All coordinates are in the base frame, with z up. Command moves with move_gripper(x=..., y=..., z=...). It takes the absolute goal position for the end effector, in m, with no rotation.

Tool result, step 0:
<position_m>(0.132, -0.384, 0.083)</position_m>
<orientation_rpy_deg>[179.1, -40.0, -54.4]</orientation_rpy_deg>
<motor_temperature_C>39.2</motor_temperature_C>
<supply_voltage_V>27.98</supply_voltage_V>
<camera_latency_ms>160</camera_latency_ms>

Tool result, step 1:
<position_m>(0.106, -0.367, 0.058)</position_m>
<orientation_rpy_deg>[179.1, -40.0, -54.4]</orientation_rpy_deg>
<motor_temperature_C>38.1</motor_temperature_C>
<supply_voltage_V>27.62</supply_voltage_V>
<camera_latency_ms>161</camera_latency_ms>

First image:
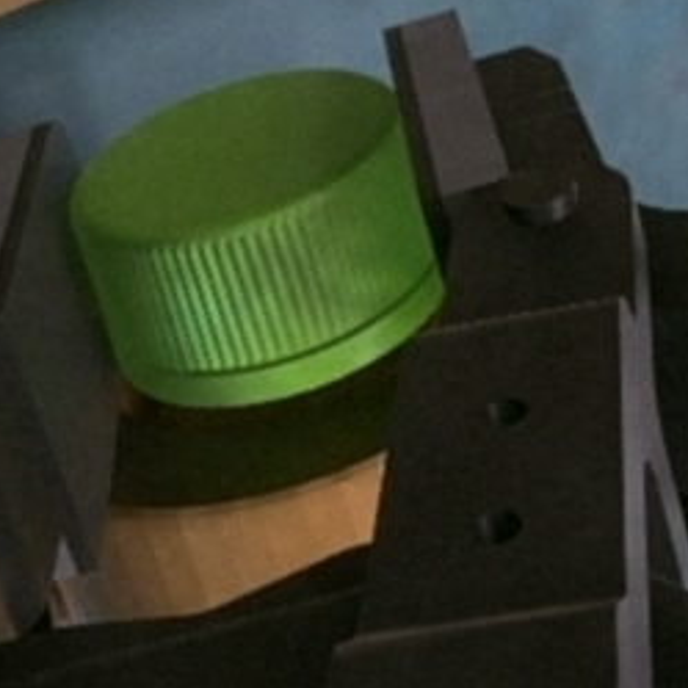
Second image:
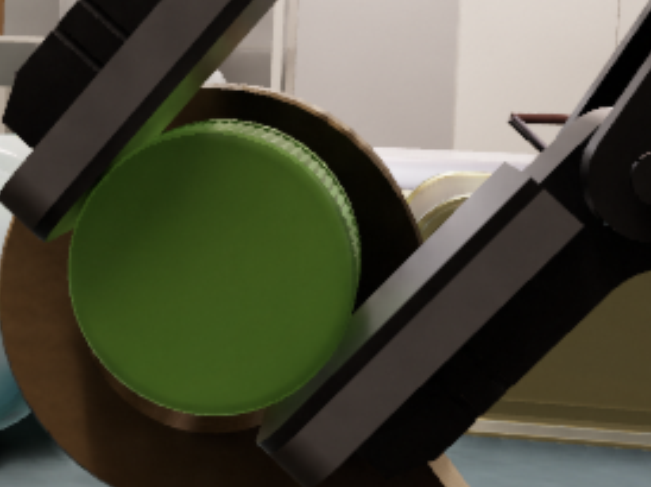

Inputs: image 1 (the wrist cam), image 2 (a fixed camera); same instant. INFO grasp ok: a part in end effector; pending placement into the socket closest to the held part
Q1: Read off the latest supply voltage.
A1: 27.62 V
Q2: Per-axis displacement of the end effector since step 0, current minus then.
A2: (-0.026, 0.017, -0.025)
